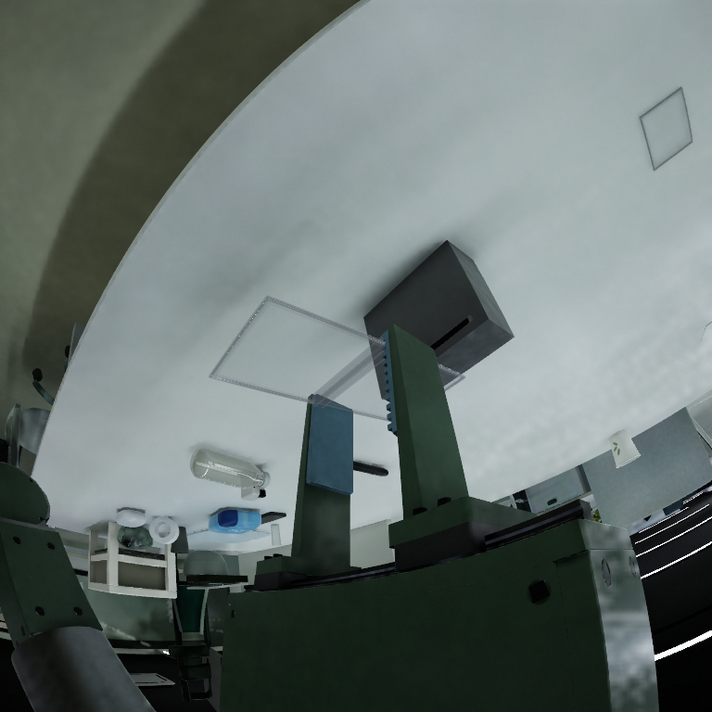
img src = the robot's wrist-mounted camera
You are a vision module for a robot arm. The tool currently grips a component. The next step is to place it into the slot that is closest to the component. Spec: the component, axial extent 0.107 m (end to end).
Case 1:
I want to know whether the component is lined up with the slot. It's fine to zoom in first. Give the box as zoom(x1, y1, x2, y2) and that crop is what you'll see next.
zoom(140, 140, 560, 560)
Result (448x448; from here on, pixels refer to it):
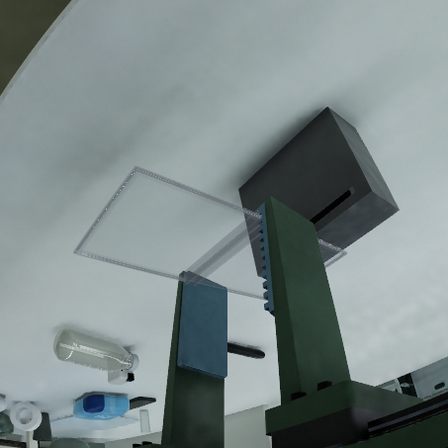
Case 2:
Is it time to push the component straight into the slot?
Not yet. Shift the component 29 mm toward the top of the picture and 16 mm further from the camera. Then slide it straight in.
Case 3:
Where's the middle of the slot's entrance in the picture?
[313, 220]
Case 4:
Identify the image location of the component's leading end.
[307, 279]
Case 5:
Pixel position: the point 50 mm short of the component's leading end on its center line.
[230, 257]
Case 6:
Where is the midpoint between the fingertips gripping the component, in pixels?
[241, 252]
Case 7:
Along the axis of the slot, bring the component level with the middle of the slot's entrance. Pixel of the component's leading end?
[315, 281]
